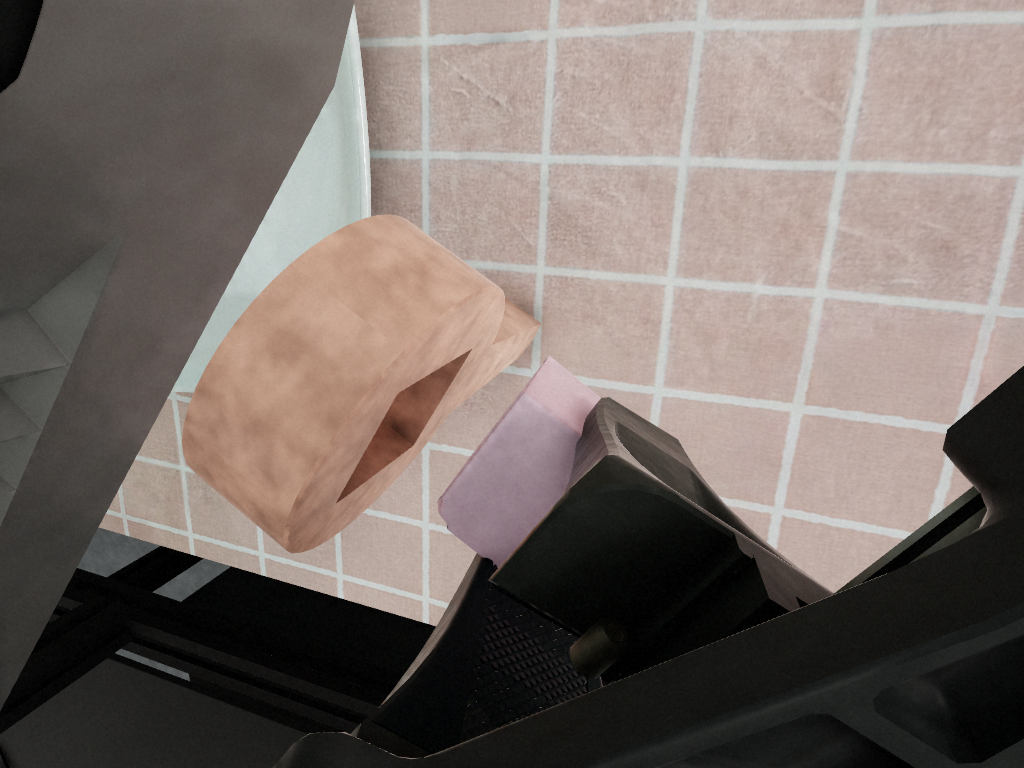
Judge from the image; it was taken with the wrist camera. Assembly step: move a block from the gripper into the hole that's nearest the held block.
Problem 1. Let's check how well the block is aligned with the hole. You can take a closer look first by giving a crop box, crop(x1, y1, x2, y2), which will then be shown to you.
crop(290, 180, 680, 570)
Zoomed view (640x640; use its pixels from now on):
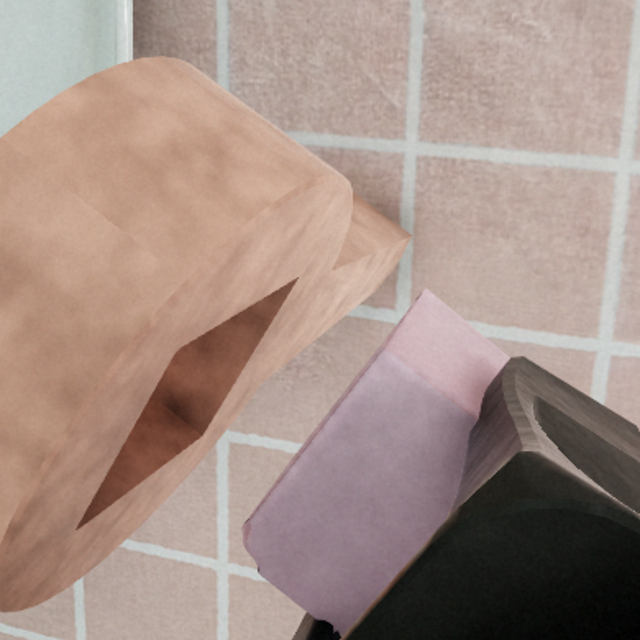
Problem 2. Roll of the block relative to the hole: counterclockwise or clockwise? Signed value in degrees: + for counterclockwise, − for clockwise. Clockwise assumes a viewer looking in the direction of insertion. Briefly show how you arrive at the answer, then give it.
Across its leading end, its midline runs from (261, 500) to (409, 309)
Matched to the hole, that would run from (268, 490) to (405, 315)
So it's rolled about 10° clockwise
Final answer: -10
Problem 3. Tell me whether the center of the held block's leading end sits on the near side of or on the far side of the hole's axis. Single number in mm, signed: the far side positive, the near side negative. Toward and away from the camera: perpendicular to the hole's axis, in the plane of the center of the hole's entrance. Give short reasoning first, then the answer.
Leading end at (333, 407), hole at (192, 397)
Gap along the axis ≈ 20.2 mm
Pushed straight in, it lands at (219, 320)
Its miss has a component of 26.7 px to the near side
Scale that way ≈ 1.58 px/mm
Offset = 26.7 / 1.58 = 16.9 mm
Final answer: -16.9
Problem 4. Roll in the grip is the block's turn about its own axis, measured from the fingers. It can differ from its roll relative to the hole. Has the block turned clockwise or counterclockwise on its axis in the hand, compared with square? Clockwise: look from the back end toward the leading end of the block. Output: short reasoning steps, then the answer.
Across its leading end, its midline runs from (261, 500) to (409, 309)
Square in the fingers, that would run from (266, 492) to (406, 314)
So it's rolled about 9° clockwise
Final answer: clockwise
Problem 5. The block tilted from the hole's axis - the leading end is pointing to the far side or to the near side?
near side
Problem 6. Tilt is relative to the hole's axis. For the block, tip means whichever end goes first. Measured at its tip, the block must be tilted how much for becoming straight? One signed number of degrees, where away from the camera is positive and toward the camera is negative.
+7°
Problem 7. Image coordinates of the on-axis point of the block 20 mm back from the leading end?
(447, 496)
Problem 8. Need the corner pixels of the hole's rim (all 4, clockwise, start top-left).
(181, 342), (299, 277), (201, 439), (73, 532)
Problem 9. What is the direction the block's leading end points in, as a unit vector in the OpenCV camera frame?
[-0.79, -0.61, 0.01]
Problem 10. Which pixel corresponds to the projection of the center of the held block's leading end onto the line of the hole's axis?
(294, 477)
